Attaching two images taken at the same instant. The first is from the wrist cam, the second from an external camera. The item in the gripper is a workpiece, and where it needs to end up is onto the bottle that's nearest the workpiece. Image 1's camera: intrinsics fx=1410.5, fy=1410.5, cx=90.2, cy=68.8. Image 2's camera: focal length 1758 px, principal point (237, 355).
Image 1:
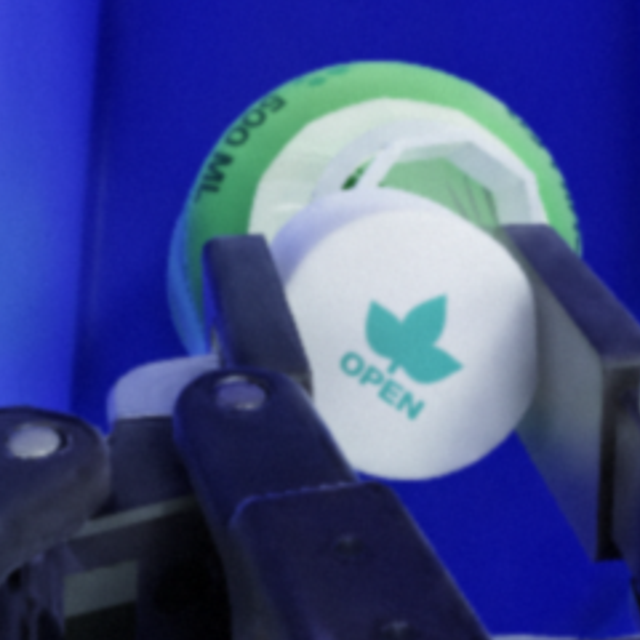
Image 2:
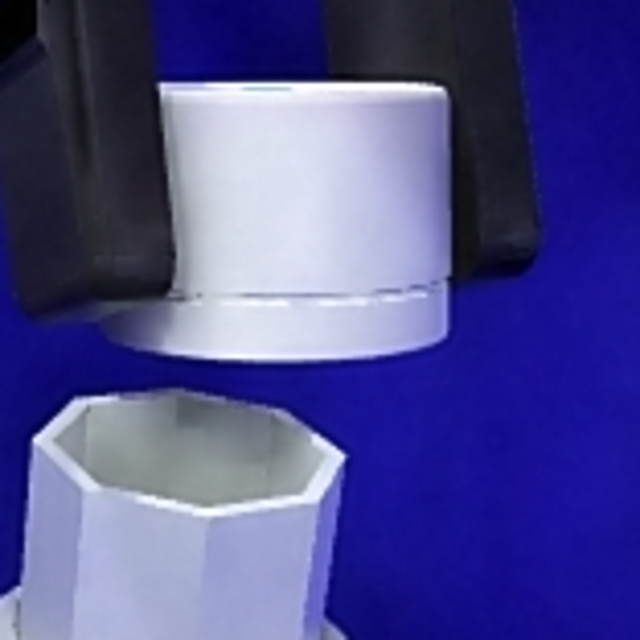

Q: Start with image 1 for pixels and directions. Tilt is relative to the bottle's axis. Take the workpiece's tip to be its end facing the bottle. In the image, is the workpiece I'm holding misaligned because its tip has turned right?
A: No

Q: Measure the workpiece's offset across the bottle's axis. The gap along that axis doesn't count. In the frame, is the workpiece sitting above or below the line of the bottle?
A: Below

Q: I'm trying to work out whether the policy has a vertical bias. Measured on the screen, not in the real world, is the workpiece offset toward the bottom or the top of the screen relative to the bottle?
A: Bottom

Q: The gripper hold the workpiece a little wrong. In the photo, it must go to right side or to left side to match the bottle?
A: Right side

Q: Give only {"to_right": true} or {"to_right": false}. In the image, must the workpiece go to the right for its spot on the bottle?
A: {"to_right": true}

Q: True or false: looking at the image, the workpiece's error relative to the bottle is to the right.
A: False

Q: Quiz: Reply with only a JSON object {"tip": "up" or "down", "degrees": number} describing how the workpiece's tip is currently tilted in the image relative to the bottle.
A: {"tip": "up", "degrees": 12}
